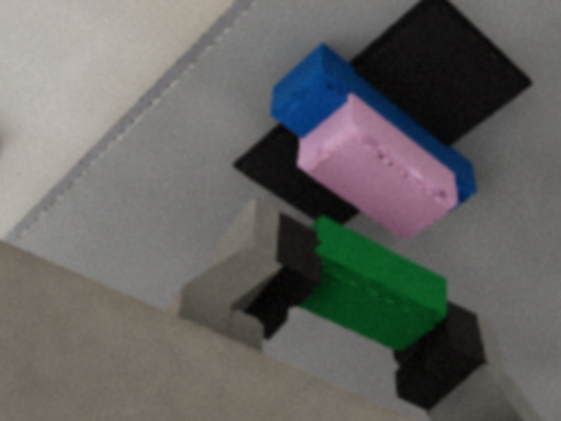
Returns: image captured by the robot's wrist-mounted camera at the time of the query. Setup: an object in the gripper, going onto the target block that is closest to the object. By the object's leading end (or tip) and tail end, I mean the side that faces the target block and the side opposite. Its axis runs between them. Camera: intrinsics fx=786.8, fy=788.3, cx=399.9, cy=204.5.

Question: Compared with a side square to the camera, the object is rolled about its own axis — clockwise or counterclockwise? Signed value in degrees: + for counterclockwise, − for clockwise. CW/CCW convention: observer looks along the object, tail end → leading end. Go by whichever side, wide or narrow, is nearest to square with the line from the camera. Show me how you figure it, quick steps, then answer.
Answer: Across its leading end, its midline runs from (300, 235) to (424, 296)
Square to the camera, that would run from (289, 259) to (440, 274)
So it's rolled about 31° clockwise
=> -31
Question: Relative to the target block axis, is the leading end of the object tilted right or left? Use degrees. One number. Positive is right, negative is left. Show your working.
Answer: Leading end at (365, 267)
10 mm back along its center line: (361, 305)
If it were straight, that would be at (365, 304)
The difference has a component of 4.8 px left
At about 4.95 px/mm, that's 4.8 / 4.95 = 1.0 mm
Its tail end leans asin(1.0 / 10) = 6° that way, so its leading end points right
=> 6
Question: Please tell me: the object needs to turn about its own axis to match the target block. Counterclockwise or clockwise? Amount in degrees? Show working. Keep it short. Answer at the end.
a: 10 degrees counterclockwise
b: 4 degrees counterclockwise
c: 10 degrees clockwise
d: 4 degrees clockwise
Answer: Across its leading end, its midline runs from (300, 235) to (424, 296)
Matched to the target block, that would run from (308, 228) to (416, 302)
So it's rolled about 10° counterclockwise
=> c
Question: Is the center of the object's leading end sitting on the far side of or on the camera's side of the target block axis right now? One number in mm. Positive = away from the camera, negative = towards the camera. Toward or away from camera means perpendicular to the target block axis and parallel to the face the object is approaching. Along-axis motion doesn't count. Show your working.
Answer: Leading end at (365, 267), target block at (380, 192)
Gap along the axis ≈ 8.6 mm
Pushed straight on, it lands at (364, 237)
Its miss has a component of 44.8 px away from the camera
Scale that way ≈ 3.32 px/mm
Offset = 44.8 / 3.32 = 13.5 mm
=> 13.5
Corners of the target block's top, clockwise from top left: (303, 172), (352, 133), (453, 210), (405, 242)
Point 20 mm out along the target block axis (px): (383, 265)
